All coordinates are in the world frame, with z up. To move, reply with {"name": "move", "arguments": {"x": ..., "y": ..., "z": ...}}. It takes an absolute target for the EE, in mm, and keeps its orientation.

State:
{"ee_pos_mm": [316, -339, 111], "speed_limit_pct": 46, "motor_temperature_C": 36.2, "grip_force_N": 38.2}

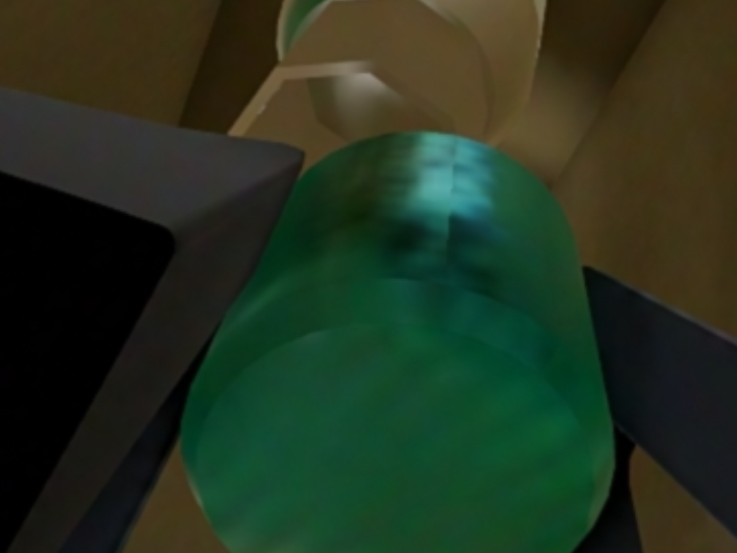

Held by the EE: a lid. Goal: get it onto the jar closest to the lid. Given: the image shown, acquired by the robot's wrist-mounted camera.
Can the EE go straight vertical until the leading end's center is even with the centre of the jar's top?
{"name": "move", "arguments": {"x": 316, "y": -339, "z": 104}}
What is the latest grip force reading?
38.2 N
